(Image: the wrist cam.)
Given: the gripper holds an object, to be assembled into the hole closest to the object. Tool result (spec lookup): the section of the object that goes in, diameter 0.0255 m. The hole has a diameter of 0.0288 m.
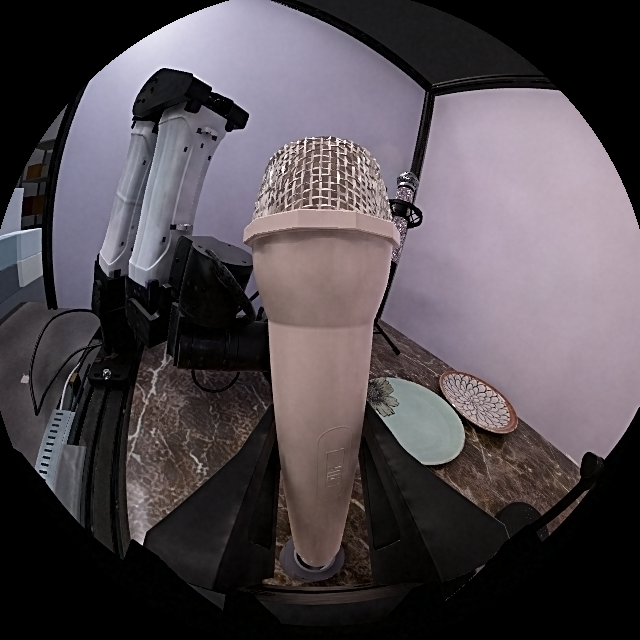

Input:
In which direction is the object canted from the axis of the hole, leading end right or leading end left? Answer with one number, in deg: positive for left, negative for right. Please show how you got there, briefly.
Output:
Leading end at (316, 553)
50 mm back along its center line: (317, 526)
If it were straight, that would be at (336, 541)
The difference has a component of 17.7 px left
At about 1.64 px/mm, that's 17.7 / 1.64 = 10.8 mm
Its back end leans asin(10.8 / 50) = 12° that way, so its leading end points right
Answer: -12
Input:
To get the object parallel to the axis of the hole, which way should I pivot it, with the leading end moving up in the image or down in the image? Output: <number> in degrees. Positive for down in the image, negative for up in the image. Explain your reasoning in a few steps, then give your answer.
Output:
Leading end at (316, 553)
50 mm back along its center line: (317, 526)
If it were straight, that would be at (336, 541)
The difference has a component of 15.1 px up in the image
At about 1.42 px/mm, that's 15.1 / 1.42 = 10.6 mm
Its back end leans asin(10.6 / 50) = 12° that way, so its leading end points down in the image
Answer: -12
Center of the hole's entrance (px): (315, 554)
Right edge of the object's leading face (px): (333, 552)
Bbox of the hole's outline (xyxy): [296, 539, 333, 570]
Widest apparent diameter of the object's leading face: 34 px
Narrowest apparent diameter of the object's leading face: 26 px
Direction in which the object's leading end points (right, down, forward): [-0.01, 0.99, 0.16]
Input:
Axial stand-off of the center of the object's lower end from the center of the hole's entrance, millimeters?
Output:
Hard to tell at this size: about 0 to 18 mm. A closer look would help.
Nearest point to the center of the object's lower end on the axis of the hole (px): (316, 553)
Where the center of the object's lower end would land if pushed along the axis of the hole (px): (315, 554)
